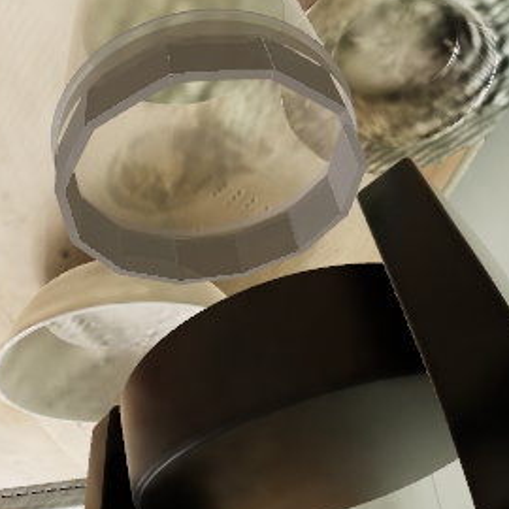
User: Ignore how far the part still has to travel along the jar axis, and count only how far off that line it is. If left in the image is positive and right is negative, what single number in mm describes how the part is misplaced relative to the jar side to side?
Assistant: -6.2 mm
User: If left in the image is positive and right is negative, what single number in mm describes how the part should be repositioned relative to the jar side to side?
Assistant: +6.2 mm
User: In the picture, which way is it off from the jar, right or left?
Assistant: right
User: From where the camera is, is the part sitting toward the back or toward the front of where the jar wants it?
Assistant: back
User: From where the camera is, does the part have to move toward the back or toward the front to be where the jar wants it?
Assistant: front
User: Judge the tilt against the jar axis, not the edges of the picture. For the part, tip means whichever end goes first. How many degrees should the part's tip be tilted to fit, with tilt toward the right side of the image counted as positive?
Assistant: 2.6°
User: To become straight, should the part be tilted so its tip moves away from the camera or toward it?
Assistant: It should be tilted so its tip moves toward the camera.
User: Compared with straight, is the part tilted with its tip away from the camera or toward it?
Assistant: It's tilted with its tip away from the camera.
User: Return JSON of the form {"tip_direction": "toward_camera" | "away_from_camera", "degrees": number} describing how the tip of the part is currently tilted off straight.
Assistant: {"tip_direction": "away_from_camera", "degrees": 7.8}
